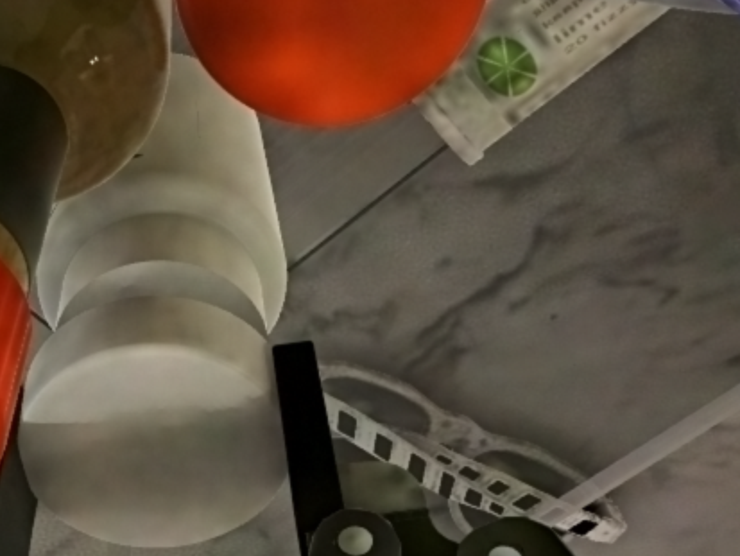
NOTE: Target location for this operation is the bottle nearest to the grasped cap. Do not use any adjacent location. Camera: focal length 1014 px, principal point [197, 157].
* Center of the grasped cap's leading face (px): [156, 399]
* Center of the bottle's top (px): [160, 353]
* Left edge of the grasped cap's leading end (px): [25, 397]
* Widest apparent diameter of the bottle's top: 217 px
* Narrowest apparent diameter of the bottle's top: 174 px
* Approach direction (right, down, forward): [-0.02, -0.44, 0.90]
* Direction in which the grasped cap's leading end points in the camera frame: [-0.02, -0.48, 0.88]
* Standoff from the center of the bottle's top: 10.3 mm
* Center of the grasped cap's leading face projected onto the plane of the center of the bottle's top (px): [157, 363]
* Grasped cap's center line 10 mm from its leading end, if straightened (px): [155, 437]

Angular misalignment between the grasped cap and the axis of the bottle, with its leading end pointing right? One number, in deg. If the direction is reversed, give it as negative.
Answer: 0

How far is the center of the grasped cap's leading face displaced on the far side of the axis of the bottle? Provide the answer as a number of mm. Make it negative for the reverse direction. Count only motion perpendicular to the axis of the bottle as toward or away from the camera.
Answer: 2.4

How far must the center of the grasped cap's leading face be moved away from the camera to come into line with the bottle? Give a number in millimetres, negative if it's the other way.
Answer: -2.4

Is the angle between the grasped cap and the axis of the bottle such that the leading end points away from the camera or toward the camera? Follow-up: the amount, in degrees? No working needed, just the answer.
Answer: Toward, 3°

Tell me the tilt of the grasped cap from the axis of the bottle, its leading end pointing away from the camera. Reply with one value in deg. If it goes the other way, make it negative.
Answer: -3
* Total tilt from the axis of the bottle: 3°
